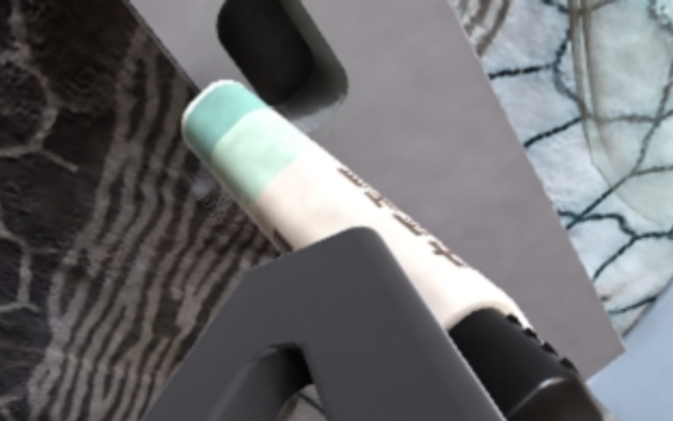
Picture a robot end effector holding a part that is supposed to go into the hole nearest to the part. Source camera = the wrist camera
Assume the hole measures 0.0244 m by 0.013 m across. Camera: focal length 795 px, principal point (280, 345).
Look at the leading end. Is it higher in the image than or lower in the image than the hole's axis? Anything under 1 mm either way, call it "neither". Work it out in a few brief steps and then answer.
Leading end at (244, 149), hole at (285, 58)
Gap along the axis ≈ 1.9 mm
Pushed straight in, it lands at (241, 145)
Its miss has a component of 83.1 px toward the bottom of the picture
Scale that way ≈ 6.56 px/mm
Offset = 83.1 / 6.56 = 12.7 mm
Answer: Lower
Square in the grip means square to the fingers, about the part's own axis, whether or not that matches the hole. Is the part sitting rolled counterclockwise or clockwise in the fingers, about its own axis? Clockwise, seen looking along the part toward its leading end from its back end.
Counterclockwise
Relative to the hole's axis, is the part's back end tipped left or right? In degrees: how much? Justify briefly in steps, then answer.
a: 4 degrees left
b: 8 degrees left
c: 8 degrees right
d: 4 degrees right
Leading end at (244, 149)
50 mm back along its center line: (402, 302)
If it were straight, that would be at (375, 301)
The difference has a component of 28.8 px right
At about 8.82 px/mm, that's 28.8 / 8.82 = 3.3 mm
Its back end leans asin(3.3 / 50) = 4° that way, so its leading end points left
Answer: d
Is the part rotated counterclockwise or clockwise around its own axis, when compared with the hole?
Counterclockwise
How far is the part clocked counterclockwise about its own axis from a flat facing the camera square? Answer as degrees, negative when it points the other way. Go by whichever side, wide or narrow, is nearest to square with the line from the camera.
-4
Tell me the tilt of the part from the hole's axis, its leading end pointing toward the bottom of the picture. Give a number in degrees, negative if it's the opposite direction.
-1
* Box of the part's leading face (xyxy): [179, 78, 303, 212]
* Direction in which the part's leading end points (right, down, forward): [-0.37, -0.52, 0.77]
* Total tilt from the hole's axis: 4 degrees
